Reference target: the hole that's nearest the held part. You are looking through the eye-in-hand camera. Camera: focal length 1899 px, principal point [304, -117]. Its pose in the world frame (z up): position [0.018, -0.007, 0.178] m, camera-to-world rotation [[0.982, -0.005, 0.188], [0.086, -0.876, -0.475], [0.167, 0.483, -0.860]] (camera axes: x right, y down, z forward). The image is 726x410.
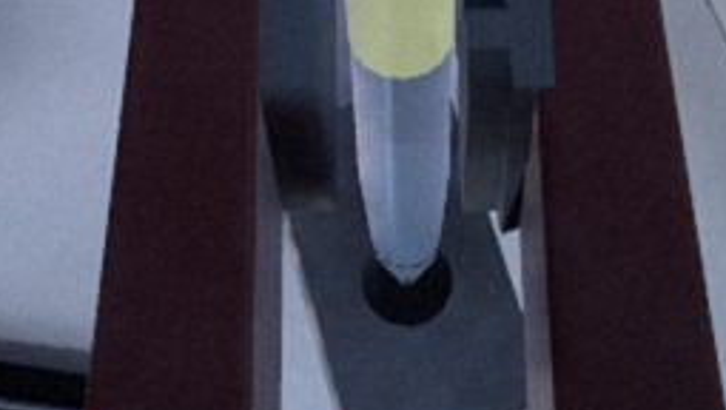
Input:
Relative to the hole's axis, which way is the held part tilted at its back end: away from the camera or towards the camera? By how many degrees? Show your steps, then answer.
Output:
Leading end at [406, 275]
50 mm back along its center line: [400, 40]
If it were straight, that would be at [394, 93]
The difference has a component of 53.8 px away from the camera
At about 11.07 px/mm, that's 53.8 / 11.07 = 4.9 mm
Its back end leans asin(4.9 / 50) = 6° that way, so its leading end points towards the camera
Final answer: 6 deg away
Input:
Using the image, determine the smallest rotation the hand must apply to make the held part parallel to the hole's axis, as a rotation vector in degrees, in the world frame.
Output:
[5, 0, 2]
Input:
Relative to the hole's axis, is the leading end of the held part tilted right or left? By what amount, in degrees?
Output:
1 deg left
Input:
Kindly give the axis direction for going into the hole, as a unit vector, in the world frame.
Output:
[0.23, -0.83, -0.51]
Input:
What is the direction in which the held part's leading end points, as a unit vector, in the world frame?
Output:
[0.21, -0.88, -0.43]
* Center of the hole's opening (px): [406, 281]
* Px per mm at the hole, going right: 9.4
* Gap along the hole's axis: 2.5 mm
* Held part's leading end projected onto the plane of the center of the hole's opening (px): [407, 281]
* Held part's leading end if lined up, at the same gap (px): [406, 274]
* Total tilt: 6 deg
